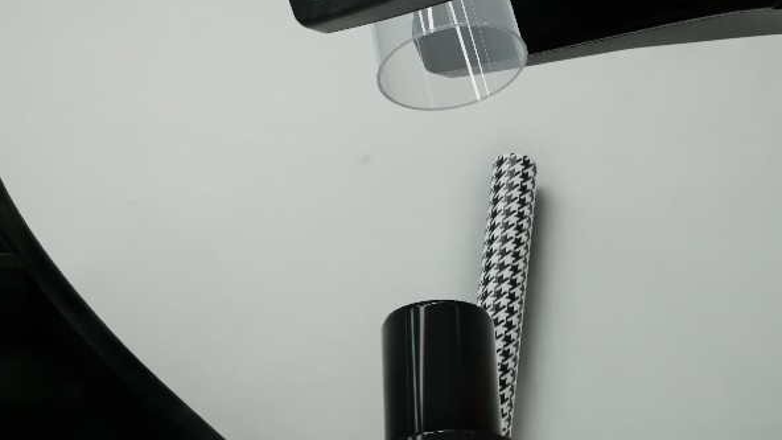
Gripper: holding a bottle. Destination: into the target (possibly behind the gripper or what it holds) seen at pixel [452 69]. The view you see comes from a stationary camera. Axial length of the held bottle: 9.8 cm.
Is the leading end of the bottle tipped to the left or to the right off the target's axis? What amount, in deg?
Right, 8°
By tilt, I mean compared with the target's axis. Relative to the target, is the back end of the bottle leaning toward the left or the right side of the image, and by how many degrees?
Toward the left side, 8 degrees
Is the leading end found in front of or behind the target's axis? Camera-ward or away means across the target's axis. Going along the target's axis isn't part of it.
Behind
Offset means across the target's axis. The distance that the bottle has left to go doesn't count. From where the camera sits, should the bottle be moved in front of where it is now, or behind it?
in front
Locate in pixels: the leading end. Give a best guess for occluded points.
(436, 320)
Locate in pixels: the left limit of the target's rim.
(380, 85)
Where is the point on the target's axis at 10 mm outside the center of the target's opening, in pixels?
(466, 126)
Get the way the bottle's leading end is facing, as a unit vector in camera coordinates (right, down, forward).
[-0.05, -0.86, 0.51]
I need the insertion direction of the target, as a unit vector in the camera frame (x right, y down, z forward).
[-0.19, -0.85, 0.49]
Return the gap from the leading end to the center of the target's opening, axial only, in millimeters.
34.1 mm
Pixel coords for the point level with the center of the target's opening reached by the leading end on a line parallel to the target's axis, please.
(394, 118)
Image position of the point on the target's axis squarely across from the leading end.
(501, 275)
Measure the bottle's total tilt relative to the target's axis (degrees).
8°
